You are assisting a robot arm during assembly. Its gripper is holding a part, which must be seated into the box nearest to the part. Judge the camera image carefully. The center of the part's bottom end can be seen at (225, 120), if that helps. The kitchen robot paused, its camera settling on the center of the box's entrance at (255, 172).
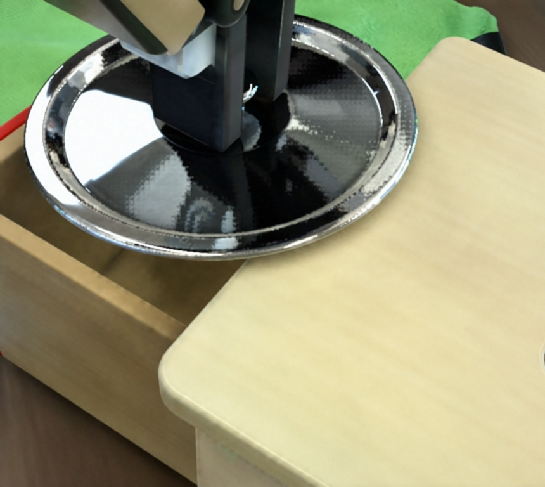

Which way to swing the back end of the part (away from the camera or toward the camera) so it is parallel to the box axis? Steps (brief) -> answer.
If it were straight, the part would be seen about 48° from end-on
It's seen about 51° from end-on
Its back end leans 51 - 48 = 3° away from the camera, so its leading end points toward the camera
Answer: toward
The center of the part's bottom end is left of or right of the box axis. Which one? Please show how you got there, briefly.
Leading end at (225, 120), box at (255, 172)
Gap along the axis ≈ 18.6 mm
Pushed straight in, it lands at (224, 170)
Its miss has a component of 31.7 px left
Scale that way ≈ 3.61 px/mm
Offset = 31.7 / 3.61 = 8.8 mm
Answer: left
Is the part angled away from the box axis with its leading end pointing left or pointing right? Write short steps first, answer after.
Leading end at (225, 120)
10 mm back along its center line: (222, 88)
If it were straight, that would be at (225, 90)
The difference has a component of 3.9 px left
At about 4.07 px/mm, that's 3.9 / 4.07 = 1.0 mm
Its back end leans asin(1.0 / 10) = 6° that way, so its leading end points right
Answer: right
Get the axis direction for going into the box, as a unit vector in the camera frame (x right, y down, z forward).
[-0.12, 0.62, 0.78]
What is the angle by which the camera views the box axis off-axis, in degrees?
44 deg
